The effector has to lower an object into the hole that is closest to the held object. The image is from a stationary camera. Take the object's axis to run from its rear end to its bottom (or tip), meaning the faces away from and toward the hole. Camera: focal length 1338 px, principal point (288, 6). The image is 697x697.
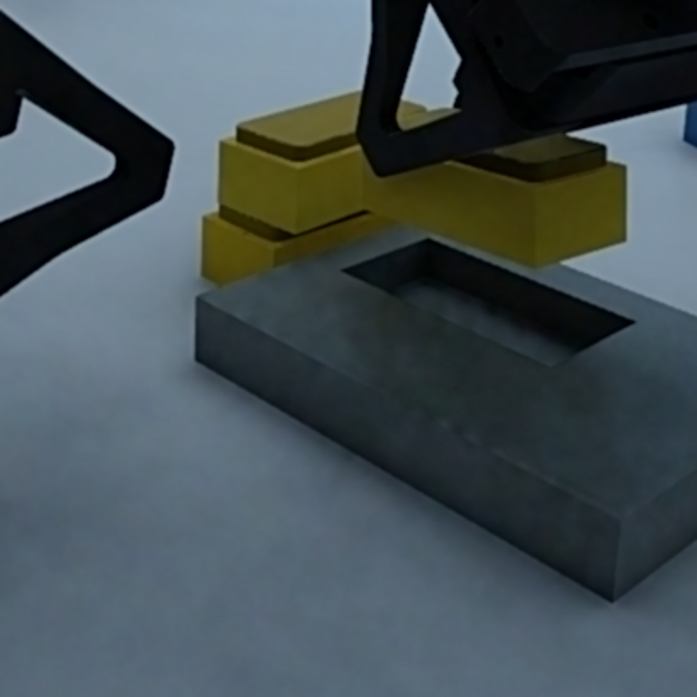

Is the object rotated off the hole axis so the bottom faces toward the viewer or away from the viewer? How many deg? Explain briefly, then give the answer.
If it were straight, the object would be seen about 69° from end-on
It's seen about 73° from end-on
Its rear end leans 73 - 69 = 4° away from the viewer, so its bottom points toward the viewer
Answer: toward, 4°

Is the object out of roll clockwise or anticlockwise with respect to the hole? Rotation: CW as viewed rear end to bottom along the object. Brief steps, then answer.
Across its bottom, its midline runs from (441, 237) to (532, 212)
Matched to the hole, that would run from (448, 239) to (525, 210)
So it's rolled about 8° clockwise
Answer: clockwise
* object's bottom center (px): (488, 224)
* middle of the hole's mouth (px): (483, 295)
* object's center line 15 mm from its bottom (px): (487, 167)
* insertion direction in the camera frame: [-0.04, 0.97, 0.22]
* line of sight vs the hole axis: 66°
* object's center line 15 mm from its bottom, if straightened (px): (492, 168)
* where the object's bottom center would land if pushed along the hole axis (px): (482, 295)
